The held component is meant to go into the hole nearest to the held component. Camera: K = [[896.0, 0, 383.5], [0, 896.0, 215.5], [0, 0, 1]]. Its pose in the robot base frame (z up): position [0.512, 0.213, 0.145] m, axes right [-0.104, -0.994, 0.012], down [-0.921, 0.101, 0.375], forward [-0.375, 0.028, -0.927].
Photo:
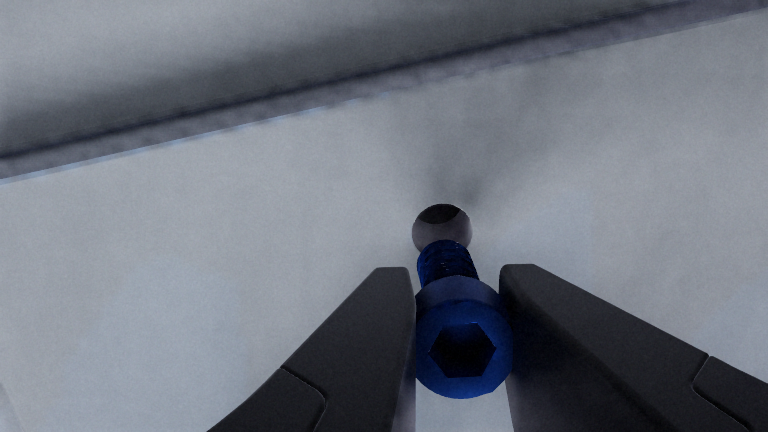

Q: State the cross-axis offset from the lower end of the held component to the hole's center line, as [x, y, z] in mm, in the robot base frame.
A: [1.6, -0.4, 0.0]
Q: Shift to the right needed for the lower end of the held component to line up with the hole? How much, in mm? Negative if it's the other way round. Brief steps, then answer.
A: Leading end at [444, 264], hole at [442, 232]
Gap along the axis ≈ 7.8 mm
Pushed straight in, it lands at [440, 242]
Its miss has a component of 3.6 px to the left
Scale that way ≈ 6.63 px/mm
Offset = 3.6 / 6.63 = 0.5 mm
=> 0.5
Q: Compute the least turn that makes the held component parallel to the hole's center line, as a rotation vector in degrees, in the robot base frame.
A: [0, -5, 0]
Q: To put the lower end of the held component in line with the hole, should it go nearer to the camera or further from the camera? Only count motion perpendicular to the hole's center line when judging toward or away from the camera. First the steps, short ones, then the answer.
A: Leading end at [444, 264], hole at [442, 232]
Gap along the axis ≈ 7.8 mm
Pushed straight in, it lands at [440, 242]
Its miss has a component of 9.4 px further from the camera
Scale that way ≈ 6.06 px/mm
Offset = 9.4 / 6.06 = 1.6 mm
=> nearer
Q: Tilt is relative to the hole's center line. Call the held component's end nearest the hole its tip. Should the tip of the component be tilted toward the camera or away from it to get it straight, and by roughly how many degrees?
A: Toward the camera, 5°
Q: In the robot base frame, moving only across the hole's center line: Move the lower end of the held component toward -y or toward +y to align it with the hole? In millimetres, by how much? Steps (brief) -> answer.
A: Move to the right ≈ 0.5 mm, along [0.08, -1.00, 0.00]
Move further from the camera ≈ -1.6 mm, along [-1.00, -0.08, 0.00]
y: 0.5 × -1.0 + -1.6 × -0.08 = -0.4 mm
=> 0.4 mm -y
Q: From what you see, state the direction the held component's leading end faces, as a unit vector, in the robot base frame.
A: [-0.09, 0.01, -1.00]
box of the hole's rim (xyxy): [412, 204, 472, 259]
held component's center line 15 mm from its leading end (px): [453, 305]
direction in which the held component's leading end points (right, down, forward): [-0.01, -0.29, 0.96]
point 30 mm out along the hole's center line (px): [460, 330]
